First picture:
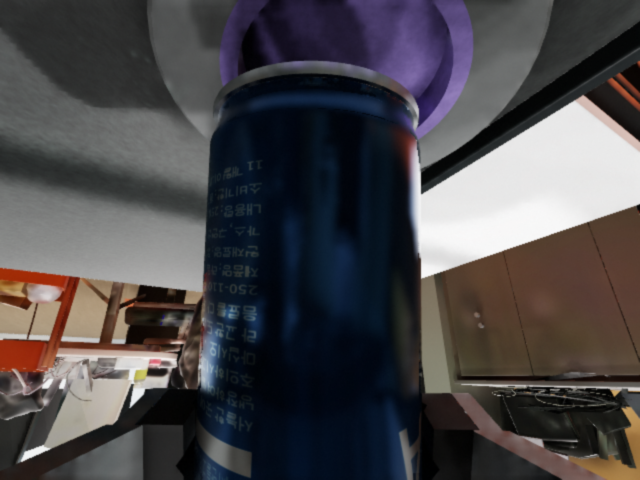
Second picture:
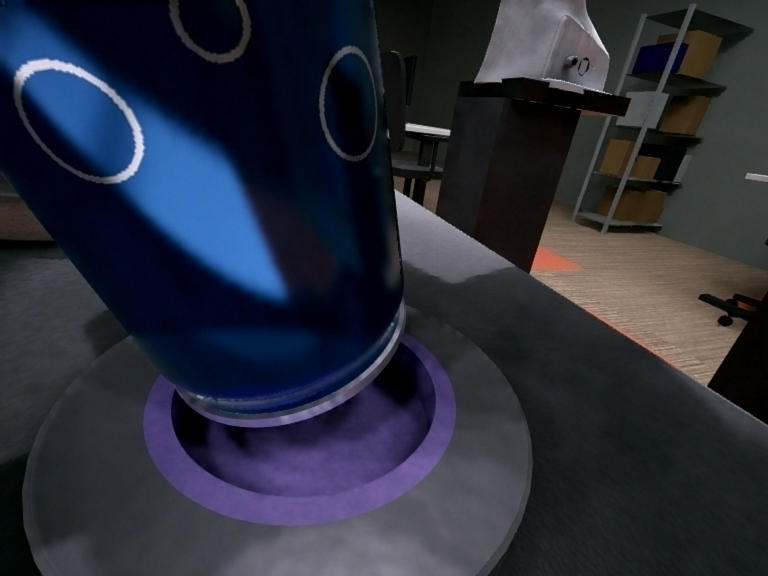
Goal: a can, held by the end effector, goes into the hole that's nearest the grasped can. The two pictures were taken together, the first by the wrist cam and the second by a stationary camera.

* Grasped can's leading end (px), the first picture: [316, 122]
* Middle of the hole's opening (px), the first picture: [343, 90]
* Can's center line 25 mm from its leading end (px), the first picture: [314, 215]
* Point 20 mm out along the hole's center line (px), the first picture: [345, 147]
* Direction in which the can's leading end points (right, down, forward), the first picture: [0.02, -1.00, 0.08]
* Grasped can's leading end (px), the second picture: [293, 324]
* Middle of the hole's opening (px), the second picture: [313, 379]
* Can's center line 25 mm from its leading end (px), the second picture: [257, 228]
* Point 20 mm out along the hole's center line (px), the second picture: [316, 303]
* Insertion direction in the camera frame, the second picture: [-0.12, 0.90, 0.43]
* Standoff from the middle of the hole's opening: 11.3 mm
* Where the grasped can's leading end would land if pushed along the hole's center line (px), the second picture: [293, 363]
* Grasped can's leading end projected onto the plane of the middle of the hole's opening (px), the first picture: [316, 90]
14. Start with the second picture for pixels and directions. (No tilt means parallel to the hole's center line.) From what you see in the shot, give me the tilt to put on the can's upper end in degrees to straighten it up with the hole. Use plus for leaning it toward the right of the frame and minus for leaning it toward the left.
16°
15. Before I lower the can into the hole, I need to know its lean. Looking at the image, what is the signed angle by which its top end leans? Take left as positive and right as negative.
16°
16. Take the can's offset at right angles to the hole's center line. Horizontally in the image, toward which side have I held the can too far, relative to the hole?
The left.
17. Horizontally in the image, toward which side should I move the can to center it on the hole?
The right.
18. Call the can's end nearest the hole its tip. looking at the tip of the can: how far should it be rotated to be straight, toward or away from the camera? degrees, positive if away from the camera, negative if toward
-11°
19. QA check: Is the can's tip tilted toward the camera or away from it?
The tip is tilted 11° away from the camera.
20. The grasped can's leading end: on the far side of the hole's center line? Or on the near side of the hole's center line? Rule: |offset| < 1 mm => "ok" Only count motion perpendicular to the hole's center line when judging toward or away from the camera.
Far side
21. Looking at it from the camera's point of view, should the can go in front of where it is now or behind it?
front
